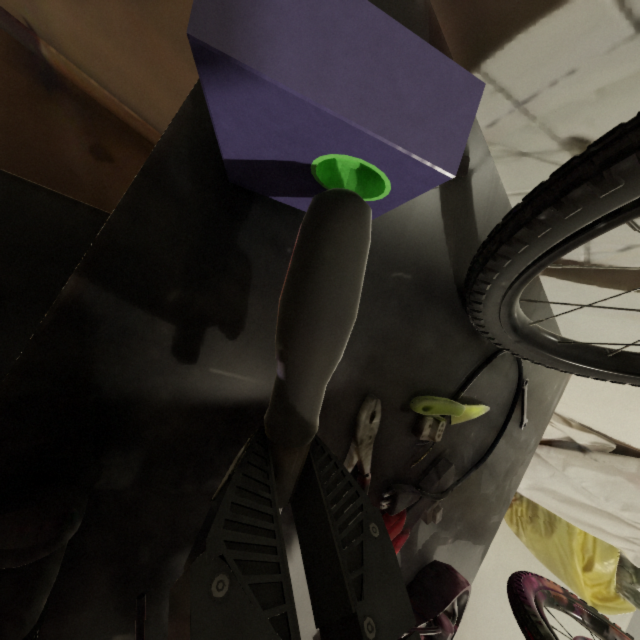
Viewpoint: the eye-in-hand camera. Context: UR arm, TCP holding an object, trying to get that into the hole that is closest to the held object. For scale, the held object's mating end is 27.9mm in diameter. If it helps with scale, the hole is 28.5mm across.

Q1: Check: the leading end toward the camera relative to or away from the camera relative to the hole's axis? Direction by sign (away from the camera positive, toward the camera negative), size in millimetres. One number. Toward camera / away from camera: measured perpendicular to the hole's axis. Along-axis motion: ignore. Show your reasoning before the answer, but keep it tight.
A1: Leading end at (345, 195), hole at (350, 181)
Gap along the axis ≈ 5.0 mm
Pushed straight in, it lands at (349, 183)
Its miss has a component of 2.7 px away from the camera
Scale that way ≈ 1.2 px/mm
Offset = 2.7 / 1.2 = 2.3 mm
Answer: +2.3
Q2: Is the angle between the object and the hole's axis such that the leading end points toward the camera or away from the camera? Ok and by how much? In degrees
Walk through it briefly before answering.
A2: If it were straight, the object would be seen about 68° from end-on
It's seen about 68° from end-on
Its rear end leans 68 - 68 = 0°
Answer: 0 degrees
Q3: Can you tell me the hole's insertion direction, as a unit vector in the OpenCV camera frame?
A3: [0.28, -0.96, -0.09]
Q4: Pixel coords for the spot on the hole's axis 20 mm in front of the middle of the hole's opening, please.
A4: (335, 230)
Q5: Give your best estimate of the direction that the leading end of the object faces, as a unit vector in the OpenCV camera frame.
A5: [0.26, -0.96, -0.09]
